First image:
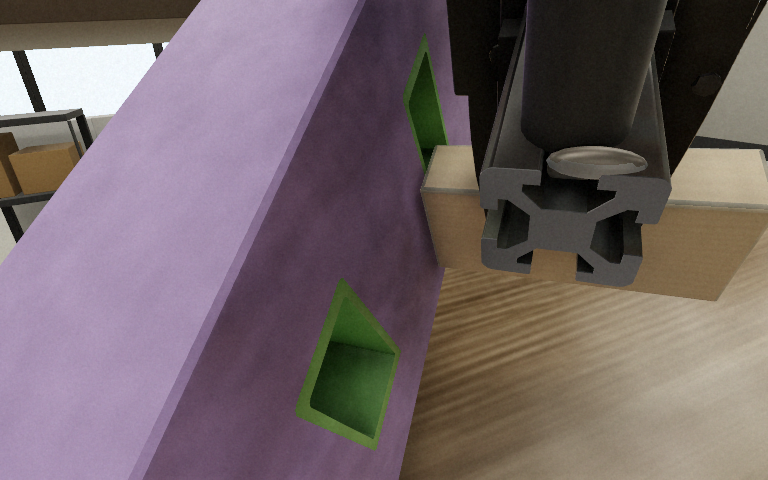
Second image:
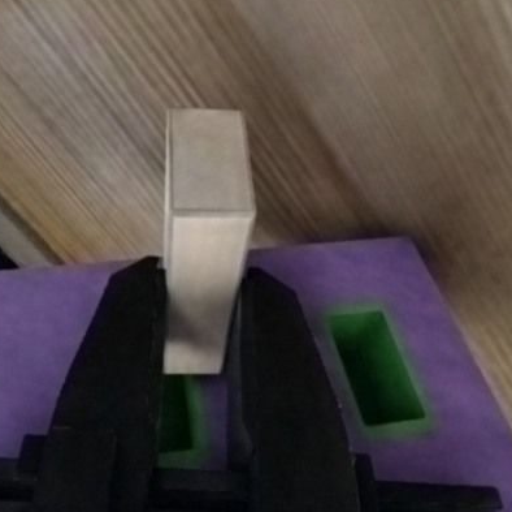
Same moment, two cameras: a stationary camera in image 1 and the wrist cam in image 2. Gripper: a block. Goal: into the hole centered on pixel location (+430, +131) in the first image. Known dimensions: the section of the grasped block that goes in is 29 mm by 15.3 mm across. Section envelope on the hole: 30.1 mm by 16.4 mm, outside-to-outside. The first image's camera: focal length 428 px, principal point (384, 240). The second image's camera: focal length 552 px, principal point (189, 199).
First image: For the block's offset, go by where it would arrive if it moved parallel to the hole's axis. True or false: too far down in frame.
True

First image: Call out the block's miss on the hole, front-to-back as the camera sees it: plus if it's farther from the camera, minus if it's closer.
+7 mm
